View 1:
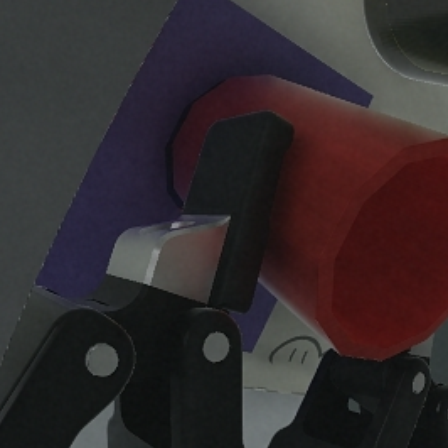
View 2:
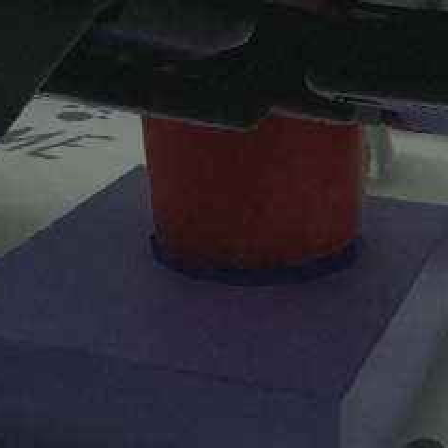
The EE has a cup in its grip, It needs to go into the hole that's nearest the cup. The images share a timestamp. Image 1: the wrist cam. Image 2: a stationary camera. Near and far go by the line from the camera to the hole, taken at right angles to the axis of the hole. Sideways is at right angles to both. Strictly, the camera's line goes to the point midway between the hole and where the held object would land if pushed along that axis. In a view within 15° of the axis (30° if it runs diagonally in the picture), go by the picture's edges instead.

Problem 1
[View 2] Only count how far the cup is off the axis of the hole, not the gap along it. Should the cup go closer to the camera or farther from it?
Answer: Closer
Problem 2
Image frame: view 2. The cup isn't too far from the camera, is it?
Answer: Yes, it is.
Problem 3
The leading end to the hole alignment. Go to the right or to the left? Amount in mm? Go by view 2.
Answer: Left, 0.2 mm
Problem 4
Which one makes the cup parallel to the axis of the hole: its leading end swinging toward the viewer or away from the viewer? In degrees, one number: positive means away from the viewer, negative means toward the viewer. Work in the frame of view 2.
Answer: -2
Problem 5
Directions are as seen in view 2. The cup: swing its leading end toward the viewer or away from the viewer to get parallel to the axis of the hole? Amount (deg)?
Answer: Toward, 2 deg
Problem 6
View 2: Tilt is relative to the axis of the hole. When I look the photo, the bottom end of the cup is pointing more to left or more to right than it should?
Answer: right
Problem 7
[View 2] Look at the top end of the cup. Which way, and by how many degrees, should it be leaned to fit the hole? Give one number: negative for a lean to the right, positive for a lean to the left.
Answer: -2°
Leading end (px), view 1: (248,155)
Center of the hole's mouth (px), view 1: (240,158)
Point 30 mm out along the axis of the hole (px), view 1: (302,191)
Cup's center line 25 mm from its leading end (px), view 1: (297,185)
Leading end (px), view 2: (259,221)
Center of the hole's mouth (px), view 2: (258,241)
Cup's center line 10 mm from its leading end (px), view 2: (256,177)
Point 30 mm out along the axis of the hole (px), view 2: (256,101)
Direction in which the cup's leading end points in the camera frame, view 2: [-0.01, 0.85, 0.53]
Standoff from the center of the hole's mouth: 3.7 mm
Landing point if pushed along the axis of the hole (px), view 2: (259,237)
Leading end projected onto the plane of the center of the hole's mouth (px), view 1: (242,152)
